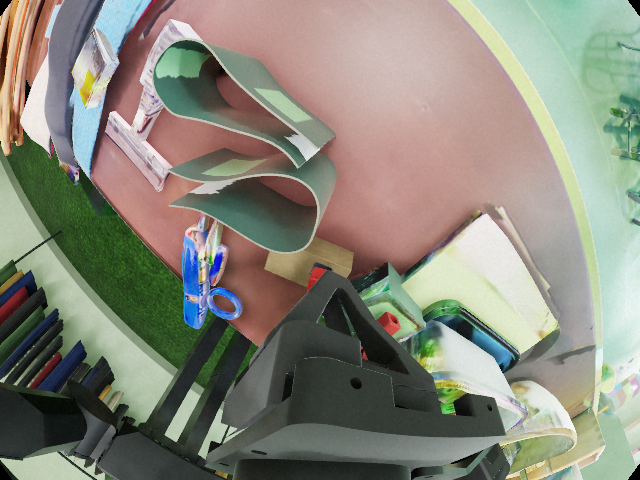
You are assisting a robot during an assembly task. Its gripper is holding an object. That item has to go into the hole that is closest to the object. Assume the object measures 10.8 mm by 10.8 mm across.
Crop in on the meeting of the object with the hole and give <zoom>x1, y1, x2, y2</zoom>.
<zoom>270, 230, 370, 330</zoom>
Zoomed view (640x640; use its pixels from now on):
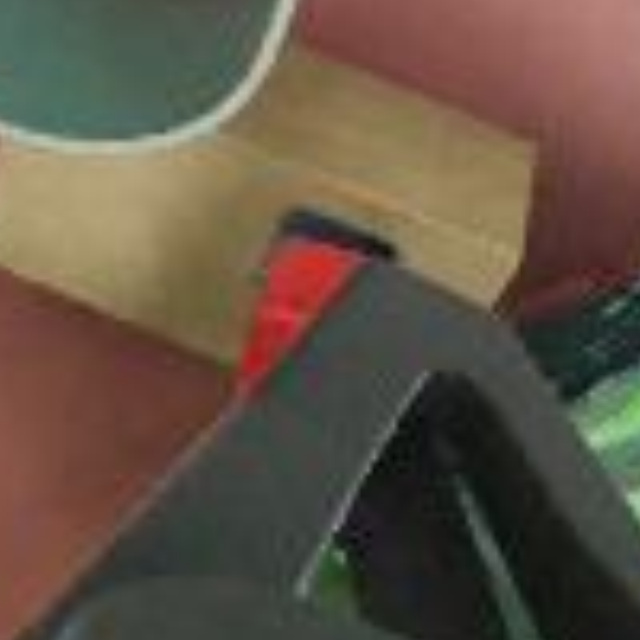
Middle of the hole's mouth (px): (327, 273)
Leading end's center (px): (326, 292)
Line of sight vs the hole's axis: 36 deg
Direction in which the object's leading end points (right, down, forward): [0.17, -0.45, 0.88]
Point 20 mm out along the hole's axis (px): (286, 406)
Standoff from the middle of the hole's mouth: 8 mm
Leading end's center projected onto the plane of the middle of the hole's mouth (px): (341, 243)
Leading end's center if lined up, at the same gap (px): (312, 323)
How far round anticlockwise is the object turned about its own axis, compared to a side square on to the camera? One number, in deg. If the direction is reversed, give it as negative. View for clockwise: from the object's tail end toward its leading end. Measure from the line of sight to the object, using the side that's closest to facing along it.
3
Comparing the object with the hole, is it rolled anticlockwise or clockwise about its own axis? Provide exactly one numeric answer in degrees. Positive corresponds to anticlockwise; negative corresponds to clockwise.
10
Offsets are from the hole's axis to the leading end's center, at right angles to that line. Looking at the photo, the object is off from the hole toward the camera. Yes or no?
Yes
